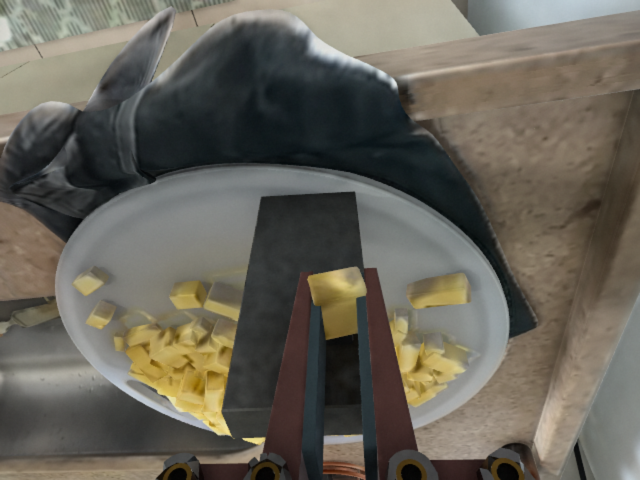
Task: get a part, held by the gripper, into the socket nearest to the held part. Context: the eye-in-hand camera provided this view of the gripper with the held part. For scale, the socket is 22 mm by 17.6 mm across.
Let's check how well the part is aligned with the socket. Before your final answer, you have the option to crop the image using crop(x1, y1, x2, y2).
crop(280, 230, 450, 400)
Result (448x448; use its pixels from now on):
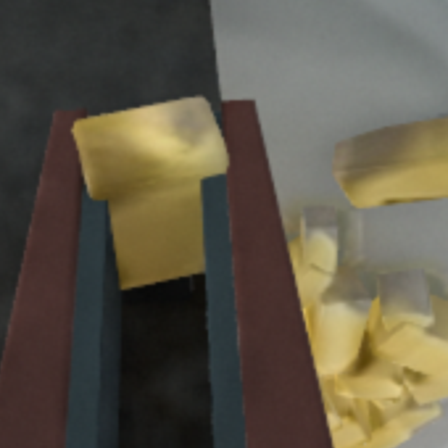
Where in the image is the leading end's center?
(155, 243)
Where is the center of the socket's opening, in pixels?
(112, 252)
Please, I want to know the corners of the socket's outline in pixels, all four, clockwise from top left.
(37, 207), (186, 201), (194, 301), (31, 308)
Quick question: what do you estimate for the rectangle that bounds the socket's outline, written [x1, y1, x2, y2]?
[31, 201, 194, 308]
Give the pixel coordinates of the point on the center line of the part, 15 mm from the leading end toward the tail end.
(152, 166)
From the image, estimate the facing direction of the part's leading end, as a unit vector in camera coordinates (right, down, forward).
[0.06, 0.76, 0.65]
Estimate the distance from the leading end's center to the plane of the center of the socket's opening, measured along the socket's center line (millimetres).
7.4 mm
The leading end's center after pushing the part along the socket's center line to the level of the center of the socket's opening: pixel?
(157, 277)
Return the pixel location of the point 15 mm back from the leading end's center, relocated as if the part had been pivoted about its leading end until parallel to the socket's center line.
(151, 166)
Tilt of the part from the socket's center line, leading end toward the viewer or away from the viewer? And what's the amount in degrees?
0°
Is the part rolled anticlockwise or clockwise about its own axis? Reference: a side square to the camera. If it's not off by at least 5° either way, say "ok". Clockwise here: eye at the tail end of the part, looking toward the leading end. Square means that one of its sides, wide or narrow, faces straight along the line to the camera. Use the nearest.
anticlockwise
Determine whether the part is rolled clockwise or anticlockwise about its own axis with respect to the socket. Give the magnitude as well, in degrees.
anticlockwise, 12°
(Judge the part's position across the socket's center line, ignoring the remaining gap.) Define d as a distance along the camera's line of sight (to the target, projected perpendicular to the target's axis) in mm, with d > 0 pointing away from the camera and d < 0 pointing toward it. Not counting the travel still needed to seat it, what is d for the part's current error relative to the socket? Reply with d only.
-4.8
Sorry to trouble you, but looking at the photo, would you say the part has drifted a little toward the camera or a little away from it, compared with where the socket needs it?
toward
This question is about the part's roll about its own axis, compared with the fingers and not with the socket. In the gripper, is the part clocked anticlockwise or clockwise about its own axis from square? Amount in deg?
anticlockwise, 14°
